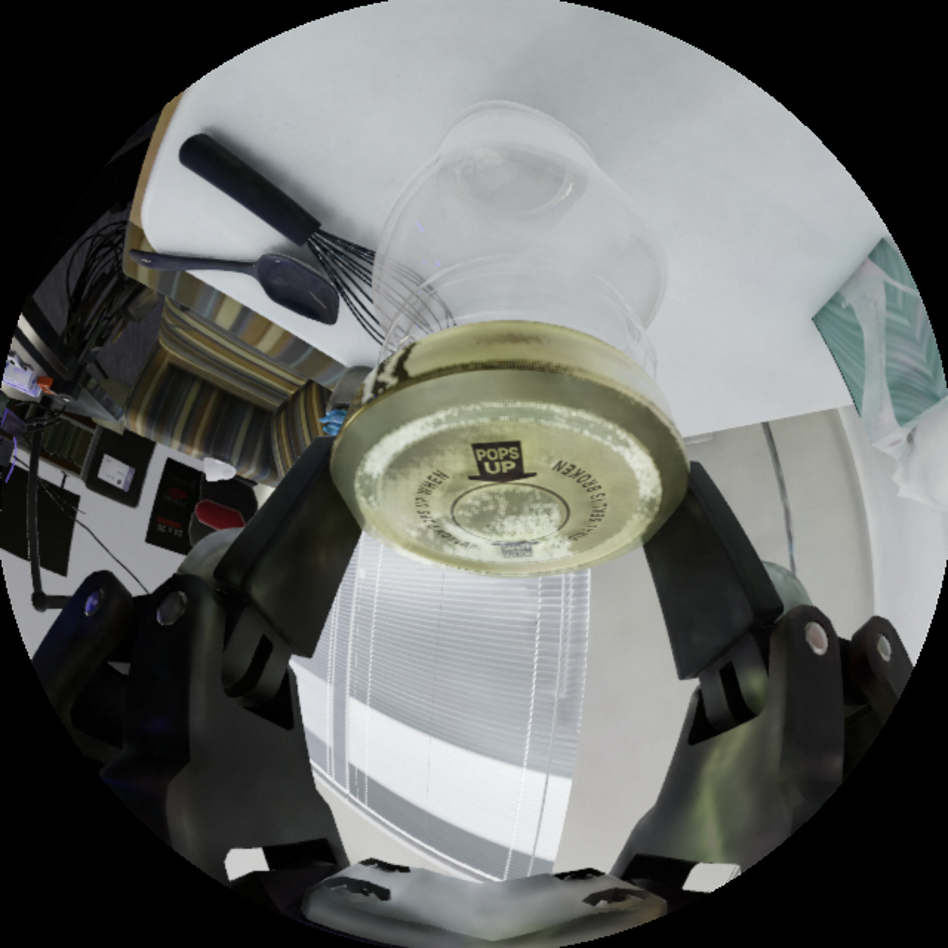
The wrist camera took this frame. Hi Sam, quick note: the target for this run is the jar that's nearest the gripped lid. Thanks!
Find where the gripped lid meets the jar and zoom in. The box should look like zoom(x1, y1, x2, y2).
zoom(240, 140, 770, 670)
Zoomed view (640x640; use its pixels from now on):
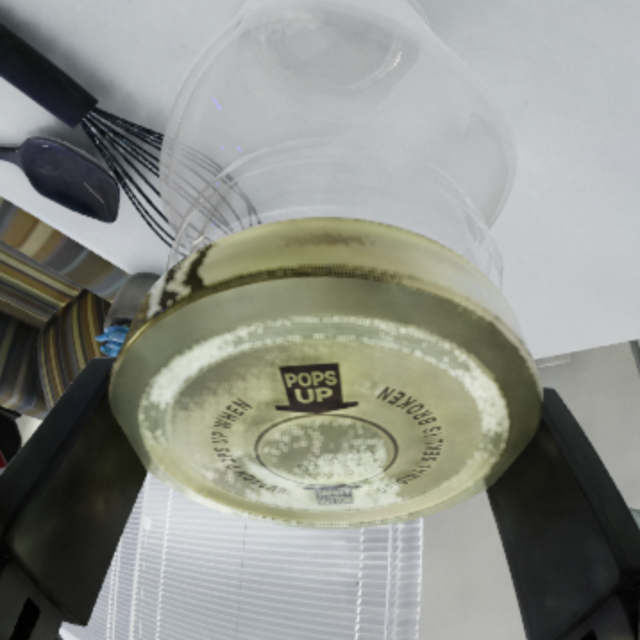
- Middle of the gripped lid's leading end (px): [325, 401]
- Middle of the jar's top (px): [334, 332]
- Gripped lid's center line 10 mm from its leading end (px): [324, 454]
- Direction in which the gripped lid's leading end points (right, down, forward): [0.08, -0.80, 0.60]
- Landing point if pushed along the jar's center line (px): [326, 332]
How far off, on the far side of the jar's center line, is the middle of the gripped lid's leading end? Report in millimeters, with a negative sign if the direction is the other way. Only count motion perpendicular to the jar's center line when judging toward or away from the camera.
0.0
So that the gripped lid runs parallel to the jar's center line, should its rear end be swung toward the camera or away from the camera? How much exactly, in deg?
Away, 16°
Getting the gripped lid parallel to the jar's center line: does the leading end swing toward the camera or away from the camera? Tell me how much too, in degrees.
Toward, 16°
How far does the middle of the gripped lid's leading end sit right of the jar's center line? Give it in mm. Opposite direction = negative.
-1.3
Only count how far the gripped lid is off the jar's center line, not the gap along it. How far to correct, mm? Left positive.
-1.3 mm
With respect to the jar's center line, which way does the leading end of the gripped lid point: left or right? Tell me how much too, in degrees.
Left, 1°
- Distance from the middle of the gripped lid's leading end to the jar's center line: 1.3 mm
